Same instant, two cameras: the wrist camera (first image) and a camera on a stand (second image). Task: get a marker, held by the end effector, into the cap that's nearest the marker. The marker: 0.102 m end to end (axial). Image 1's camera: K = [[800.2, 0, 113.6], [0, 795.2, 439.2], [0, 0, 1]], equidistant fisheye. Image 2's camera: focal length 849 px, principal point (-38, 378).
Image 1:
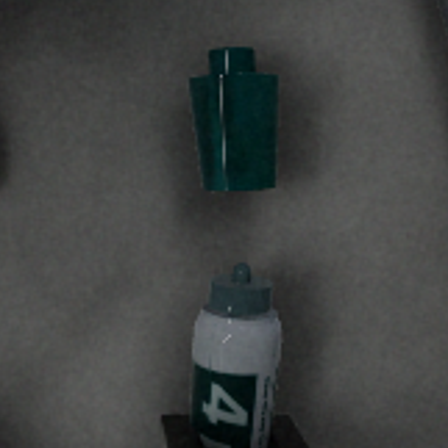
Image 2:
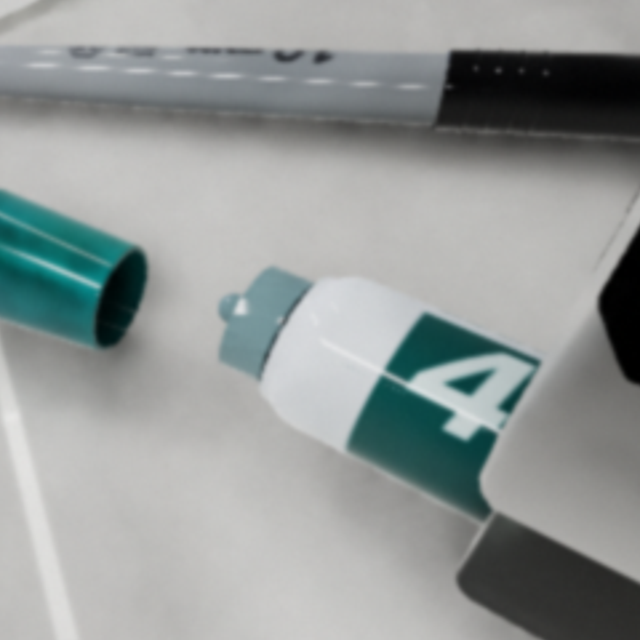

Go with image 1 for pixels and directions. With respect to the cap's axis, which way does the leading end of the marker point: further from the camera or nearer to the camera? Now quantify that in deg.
Nearer, 2°
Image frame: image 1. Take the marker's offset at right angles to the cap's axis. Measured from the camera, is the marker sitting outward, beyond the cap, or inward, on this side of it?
Inward
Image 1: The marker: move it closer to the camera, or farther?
Farther
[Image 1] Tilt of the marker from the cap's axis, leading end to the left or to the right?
Right
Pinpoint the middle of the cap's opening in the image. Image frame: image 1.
(239, 188)
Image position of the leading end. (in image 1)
(242, 262)
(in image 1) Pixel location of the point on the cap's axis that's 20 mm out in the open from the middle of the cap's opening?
(243, 286)
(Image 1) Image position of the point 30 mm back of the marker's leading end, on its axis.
(232, 406)
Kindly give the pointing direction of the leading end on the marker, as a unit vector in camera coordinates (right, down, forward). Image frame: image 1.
[0.02, -0.91, -0.42]
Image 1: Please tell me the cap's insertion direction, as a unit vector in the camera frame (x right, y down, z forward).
[-0.08, -0.93, -0.37]
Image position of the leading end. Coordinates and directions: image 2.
(220, 302)
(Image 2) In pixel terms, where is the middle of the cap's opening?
(121, 299)
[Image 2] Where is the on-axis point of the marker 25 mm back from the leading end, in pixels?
(437, 405)
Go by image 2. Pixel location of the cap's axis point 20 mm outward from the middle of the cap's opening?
(268, 353)
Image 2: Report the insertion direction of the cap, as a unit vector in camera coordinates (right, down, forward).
[-0.79, -0.37, 0.50]
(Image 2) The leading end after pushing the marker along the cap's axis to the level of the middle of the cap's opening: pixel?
(114, 266)
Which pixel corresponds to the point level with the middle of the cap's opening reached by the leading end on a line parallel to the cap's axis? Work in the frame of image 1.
(239, 190)
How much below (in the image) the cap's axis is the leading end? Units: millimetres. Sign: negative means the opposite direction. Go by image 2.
-4
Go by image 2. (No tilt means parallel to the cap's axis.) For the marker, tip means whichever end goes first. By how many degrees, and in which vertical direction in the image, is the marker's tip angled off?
6° up
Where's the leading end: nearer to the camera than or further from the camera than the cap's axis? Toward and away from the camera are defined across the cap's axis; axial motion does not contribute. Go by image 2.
Nearer
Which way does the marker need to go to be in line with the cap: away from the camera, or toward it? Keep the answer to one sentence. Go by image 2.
It needs to go away from the camera.
